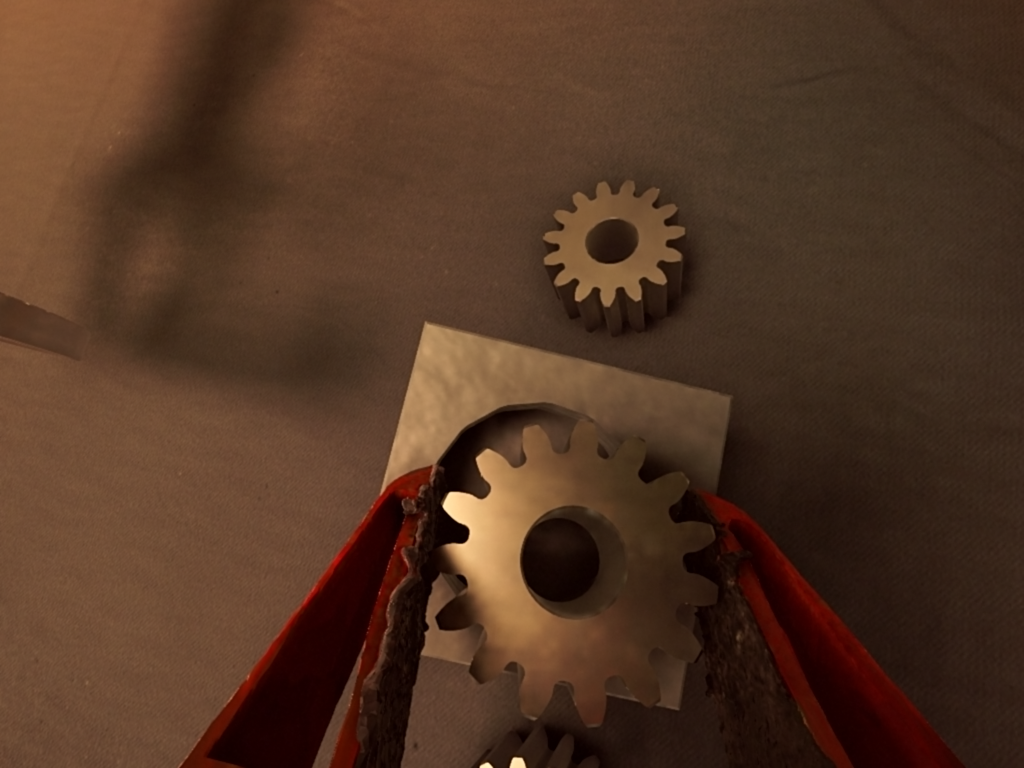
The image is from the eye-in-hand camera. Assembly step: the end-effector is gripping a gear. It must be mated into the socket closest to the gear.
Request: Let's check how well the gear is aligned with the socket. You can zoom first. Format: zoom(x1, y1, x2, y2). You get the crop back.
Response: zoom(290, 228, 830, 768)
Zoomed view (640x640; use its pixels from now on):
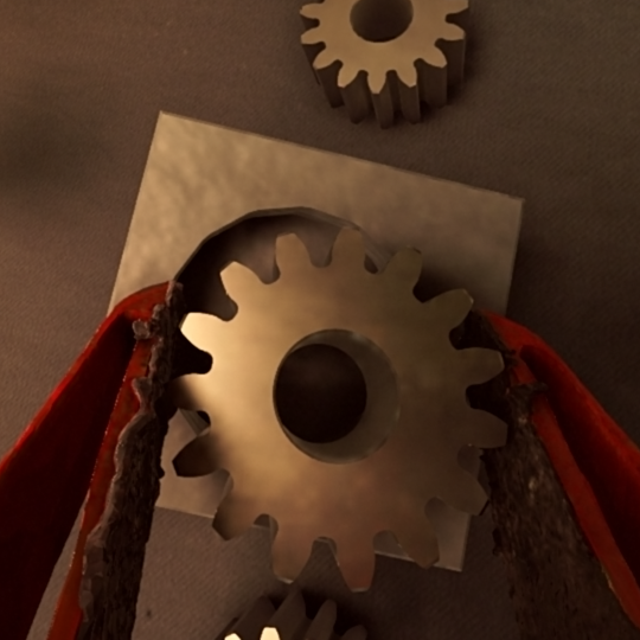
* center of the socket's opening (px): x=291, y=336
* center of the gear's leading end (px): x=319, y=392
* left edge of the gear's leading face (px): x=184, y=394
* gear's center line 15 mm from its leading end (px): x=328, y=393
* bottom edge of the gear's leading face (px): x=322, y=542
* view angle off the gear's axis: 5.0°
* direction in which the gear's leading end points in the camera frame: [-0.01, 0.30, 0.96]
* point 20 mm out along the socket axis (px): x=309, y=351
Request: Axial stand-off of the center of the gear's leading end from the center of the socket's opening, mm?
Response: Can't tell exactly from nearly end-on: probably 0 to 6 mm. A look from the side would settle it.
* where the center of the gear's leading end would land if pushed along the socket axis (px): x=314, y=387
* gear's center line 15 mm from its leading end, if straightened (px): x=336, y=412
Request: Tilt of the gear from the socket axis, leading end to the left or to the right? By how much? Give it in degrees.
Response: right, 4.0°
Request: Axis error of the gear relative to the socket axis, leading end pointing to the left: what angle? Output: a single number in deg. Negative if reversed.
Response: -4.0
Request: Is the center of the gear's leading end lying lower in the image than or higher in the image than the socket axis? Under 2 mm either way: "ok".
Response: lower
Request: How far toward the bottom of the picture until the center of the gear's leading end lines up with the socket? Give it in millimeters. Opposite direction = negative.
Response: -8.2
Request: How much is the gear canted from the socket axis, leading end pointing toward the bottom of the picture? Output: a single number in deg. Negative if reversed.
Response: 9.6
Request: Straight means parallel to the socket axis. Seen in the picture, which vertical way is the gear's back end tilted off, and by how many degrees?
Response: Up, 9.6°
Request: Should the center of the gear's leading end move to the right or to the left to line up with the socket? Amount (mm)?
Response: left, 3.8 mm
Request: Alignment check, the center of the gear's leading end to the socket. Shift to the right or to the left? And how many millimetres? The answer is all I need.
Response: left, 3.8 mm
